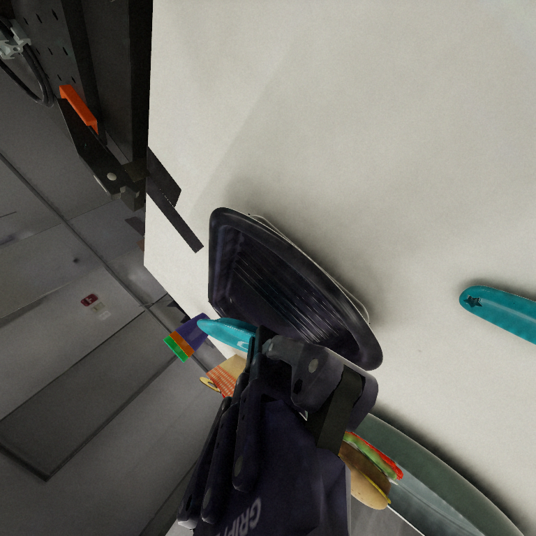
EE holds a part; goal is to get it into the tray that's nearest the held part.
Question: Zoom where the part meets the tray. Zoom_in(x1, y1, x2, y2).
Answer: zoom_in(150, 90, 480, 420)
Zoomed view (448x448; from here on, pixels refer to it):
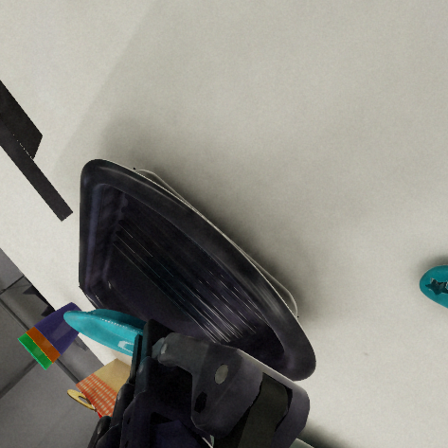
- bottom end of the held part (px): (132, 328)
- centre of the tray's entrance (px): (144, 313)
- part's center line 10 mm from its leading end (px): (126, 341)
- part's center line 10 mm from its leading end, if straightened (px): (122, 338)
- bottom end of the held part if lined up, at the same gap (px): (131, 327)
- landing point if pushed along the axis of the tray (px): (144, 314)

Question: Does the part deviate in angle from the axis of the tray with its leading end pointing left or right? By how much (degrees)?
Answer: left, 21.7 degrees

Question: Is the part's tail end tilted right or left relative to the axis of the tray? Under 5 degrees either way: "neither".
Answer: right

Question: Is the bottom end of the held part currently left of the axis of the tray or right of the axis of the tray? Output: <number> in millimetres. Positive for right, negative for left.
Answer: 0.8

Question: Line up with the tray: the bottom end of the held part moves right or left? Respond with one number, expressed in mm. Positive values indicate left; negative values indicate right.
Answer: 0.8

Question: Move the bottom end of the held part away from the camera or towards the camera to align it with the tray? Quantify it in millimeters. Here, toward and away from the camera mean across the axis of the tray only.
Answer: Can't tell exactly from this view: probably between 4.0 mm towards and 7.0 mm away. I'd look again from closer, or from another side.
